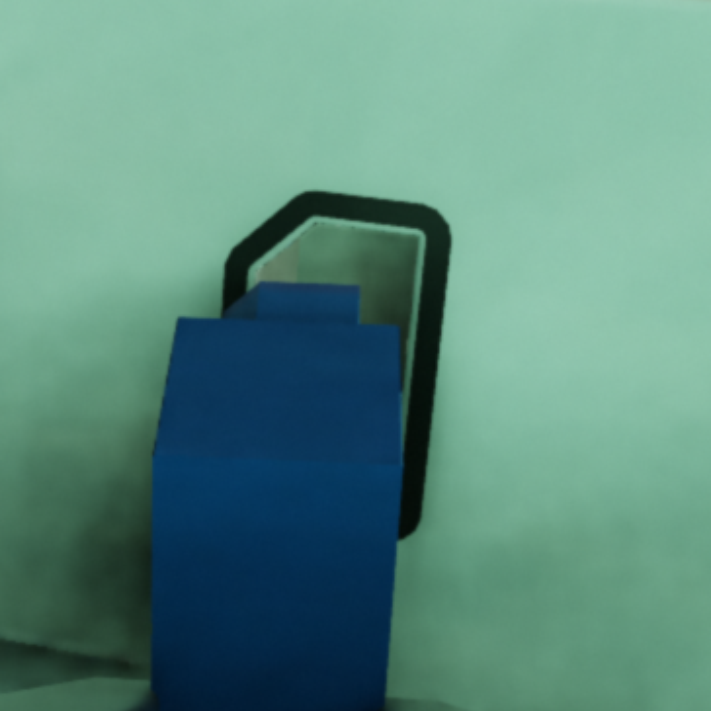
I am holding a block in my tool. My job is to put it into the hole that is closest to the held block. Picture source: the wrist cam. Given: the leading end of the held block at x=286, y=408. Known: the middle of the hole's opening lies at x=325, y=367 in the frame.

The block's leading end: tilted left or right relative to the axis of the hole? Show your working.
Leading end at x=286, y=408
20 mm back along its center line: x=274, y=579
If it were straight, that would be at x=193, y=536
The difference has a component of 79.3 px right
At about 18.28 px/mm, that's 79.3 / 18.28 = 4.3 mm
Its rear end leans asin(4.3 / 20) = 12° that way, so its leading end points left
=> left

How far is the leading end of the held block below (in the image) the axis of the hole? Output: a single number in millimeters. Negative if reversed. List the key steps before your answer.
Leading end at x=286, y=408, hole at x=325, y=367
Gap along the axis ≈ 8.5 mm
Pushed straight in, it lands at x=319, y=363
Its miss has a component of 3.2 px up in the image
Scale that way ≈ 14.75 px/mm
Offset = 3.2 / 14.75 = 0.2 mm
=> -0.2

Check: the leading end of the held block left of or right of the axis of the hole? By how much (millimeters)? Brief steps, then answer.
Leading end at x=286, y=408, hole at x=325, y=367
Gap along the axis ≈ 8.5 mm
Pushed straight in, it lands at x=319, y=363
Its miss has a component of 6.5 px left
Scale that way ≈ 15.25 px/mm
Offset = 6.5 / 15.25 = 0.4 mm
=> left, 0.4 mm

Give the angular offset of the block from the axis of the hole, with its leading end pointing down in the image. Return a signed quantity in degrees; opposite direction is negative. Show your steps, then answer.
Leading end at x=286, y=408
20 mm back along its center line: x=274, y=579
If it were straight, that would be at x=193, y=536
The difference has a component of 36.3 px down in the image
At about 17.07 px/mm, that's 36.3 / 17.07 = 2.1 mm
Its rear end leans asin(2.1 / 20) = 6° that way, so its leading end points up in the image
=> -6

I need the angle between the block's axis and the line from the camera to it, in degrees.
27°

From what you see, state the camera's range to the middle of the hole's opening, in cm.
14.0 cm

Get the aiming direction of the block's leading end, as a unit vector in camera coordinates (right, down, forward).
[0.10, -0.54, 0.83]

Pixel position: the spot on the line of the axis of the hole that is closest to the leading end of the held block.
x=293, y=412
